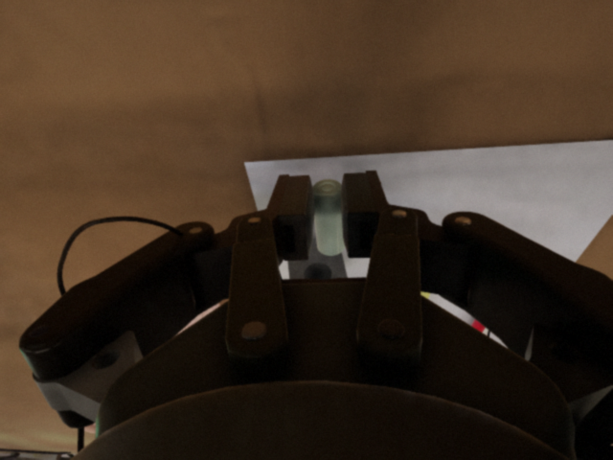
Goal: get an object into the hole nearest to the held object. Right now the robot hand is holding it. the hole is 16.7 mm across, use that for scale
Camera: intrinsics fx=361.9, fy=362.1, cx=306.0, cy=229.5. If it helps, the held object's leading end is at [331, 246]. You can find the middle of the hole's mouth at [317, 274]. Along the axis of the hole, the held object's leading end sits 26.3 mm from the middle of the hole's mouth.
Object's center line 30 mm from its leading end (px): [328, 202]
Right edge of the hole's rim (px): [331, 273]
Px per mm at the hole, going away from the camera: 1.4
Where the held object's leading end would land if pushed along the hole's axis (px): [332, 273]

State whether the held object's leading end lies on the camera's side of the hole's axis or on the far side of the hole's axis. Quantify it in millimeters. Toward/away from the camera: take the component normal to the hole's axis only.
Camera's side, 1 mm

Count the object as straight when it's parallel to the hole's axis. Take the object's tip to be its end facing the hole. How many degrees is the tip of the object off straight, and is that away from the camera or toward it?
7°, toward the camera
